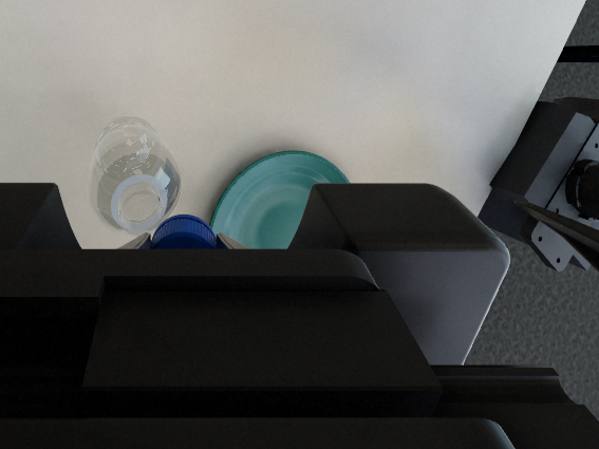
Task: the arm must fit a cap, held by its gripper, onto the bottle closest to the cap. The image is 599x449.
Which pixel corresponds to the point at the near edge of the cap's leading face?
(174, 215)
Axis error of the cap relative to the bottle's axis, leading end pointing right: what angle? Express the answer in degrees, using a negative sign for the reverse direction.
15
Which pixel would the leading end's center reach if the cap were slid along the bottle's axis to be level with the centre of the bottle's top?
(171, 215)
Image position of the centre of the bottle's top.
(141, 213)
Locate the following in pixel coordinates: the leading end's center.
(184, 247)
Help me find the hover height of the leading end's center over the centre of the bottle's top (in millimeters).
30 mm
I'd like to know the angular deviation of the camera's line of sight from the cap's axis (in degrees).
31°
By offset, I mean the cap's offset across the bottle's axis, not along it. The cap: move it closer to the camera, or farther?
Closer
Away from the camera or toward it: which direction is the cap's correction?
Toward the camera.
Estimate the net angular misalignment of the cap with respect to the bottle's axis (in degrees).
15°
